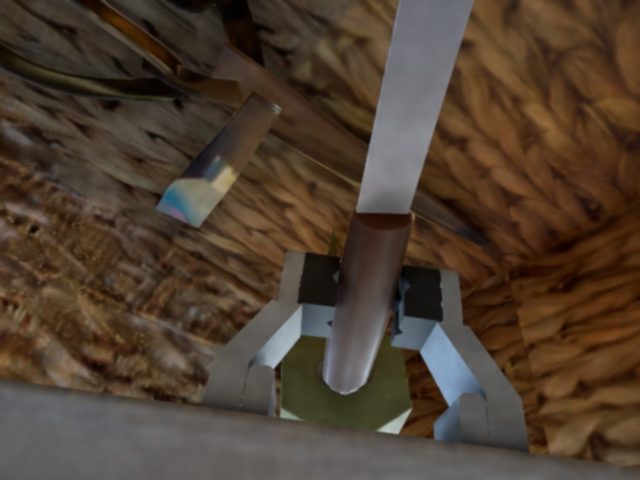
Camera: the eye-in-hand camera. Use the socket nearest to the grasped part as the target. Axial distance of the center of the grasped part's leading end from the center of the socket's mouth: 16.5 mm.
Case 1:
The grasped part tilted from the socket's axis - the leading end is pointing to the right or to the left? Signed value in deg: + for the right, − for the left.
0
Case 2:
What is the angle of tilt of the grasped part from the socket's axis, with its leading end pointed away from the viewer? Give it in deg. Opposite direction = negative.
0
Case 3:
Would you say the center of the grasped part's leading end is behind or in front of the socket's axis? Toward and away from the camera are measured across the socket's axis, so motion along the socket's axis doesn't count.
in front
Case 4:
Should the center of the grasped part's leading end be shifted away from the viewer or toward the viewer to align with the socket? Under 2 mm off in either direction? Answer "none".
away
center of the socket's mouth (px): (344, 371)
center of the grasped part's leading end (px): (344, 381)
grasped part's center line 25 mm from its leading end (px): (352, 346)
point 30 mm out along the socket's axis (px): (354, 332)
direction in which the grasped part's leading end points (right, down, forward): [-0.07, 0.68, 0.73]
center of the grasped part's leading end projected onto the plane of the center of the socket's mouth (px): (339, 400)
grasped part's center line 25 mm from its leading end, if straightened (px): (353, 346)
